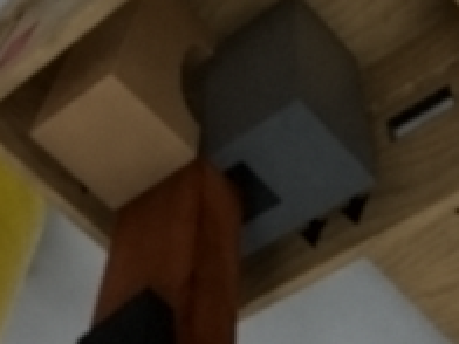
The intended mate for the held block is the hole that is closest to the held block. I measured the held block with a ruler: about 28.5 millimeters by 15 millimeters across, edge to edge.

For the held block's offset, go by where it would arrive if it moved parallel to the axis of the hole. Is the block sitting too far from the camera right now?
No
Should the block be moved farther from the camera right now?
Yes
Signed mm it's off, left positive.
9.4 mm
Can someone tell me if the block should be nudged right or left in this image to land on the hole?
It should be nudged right.
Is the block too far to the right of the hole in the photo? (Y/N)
N
